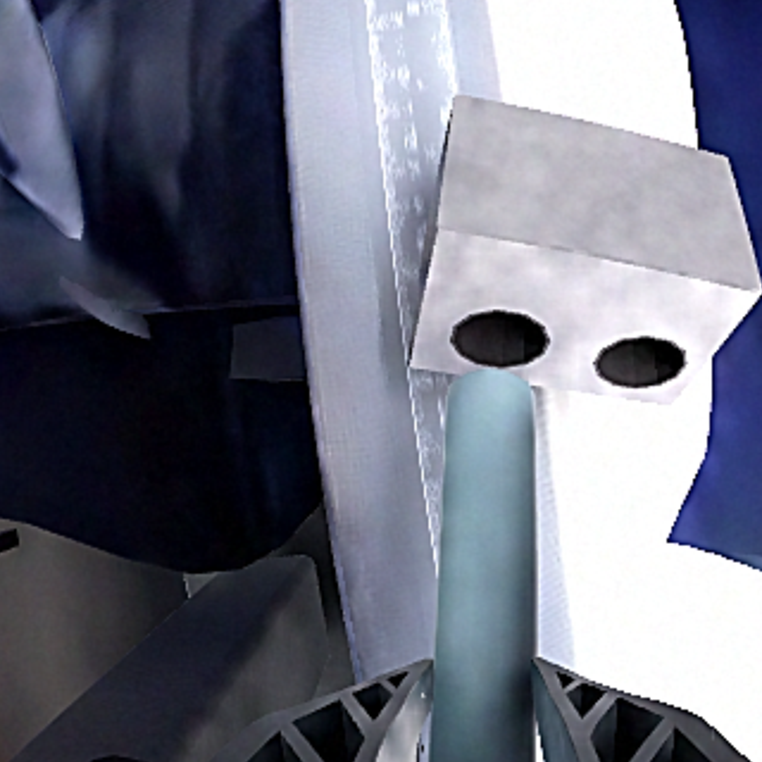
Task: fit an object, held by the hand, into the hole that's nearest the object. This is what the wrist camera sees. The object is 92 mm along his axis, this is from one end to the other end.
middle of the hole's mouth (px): (500, 340)
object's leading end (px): (490, 383)
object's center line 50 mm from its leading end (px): (484, 626)
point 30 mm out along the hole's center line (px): (495, 465)
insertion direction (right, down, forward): [0.03, -0.87, 0.49]
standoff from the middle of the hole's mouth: 12 mm
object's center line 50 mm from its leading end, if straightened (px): (480, 626)
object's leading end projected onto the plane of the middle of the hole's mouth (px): (493, 335)

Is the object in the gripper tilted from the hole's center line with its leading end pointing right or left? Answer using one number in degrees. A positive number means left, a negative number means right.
1

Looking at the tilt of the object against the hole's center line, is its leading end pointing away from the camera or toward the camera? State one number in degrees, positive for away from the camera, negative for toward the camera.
0

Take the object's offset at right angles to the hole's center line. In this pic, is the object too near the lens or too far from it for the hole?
Too near

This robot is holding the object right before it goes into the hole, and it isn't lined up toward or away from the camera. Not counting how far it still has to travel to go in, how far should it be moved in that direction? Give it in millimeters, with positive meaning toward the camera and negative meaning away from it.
-2 mm
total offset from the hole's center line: 2 mm
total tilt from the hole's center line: 1°
